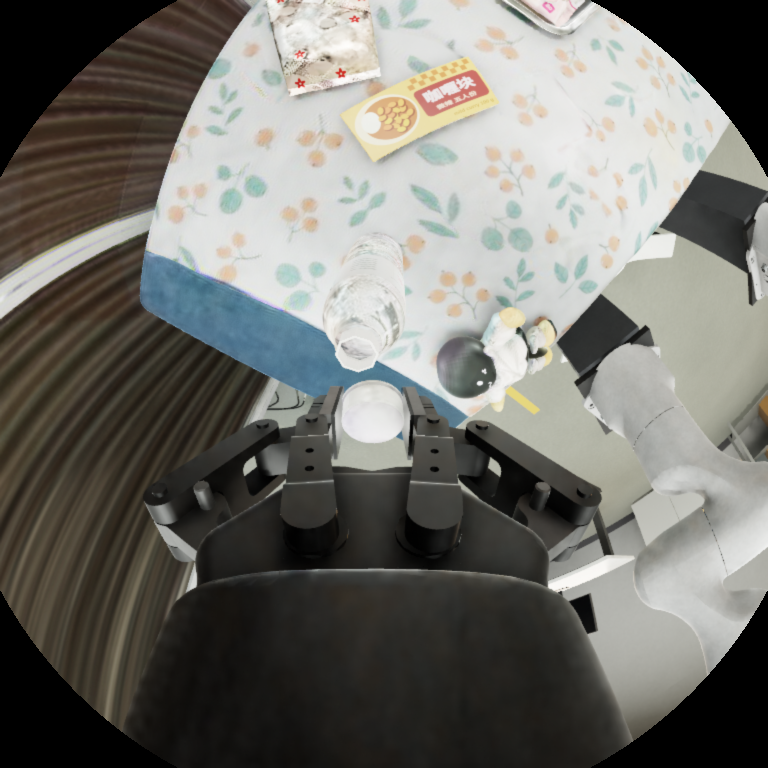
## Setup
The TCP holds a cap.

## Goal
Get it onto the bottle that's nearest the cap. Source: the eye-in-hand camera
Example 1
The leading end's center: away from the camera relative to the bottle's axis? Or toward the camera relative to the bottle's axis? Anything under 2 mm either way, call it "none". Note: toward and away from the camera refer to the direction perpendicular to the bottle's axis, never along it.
away
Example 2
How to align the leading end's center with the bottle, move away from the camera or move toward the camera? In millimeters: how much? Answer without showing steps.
4.1 mm toward
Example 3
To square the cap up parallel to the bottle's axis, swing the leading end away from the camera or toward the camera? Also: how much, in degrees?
0.5° toward
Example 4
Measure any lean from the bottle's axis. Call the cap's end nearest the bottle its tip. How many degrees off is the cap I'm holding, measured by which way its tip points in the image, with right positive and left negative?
-3.3°
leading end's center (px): [372, 404]
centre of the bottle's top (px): [356, 354]
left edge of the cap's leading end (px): [341, 401]
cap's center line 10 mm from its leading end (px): [372, 418]
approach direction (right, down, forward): [0.03, -0.64, 0.77]
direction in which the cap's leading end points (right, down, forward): [-0.03, -0.64, 0.77]
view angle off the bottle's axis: 34.8°
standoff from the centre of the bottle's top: 35.4 mm
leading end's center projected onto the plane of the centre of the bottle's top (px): [376, 363]
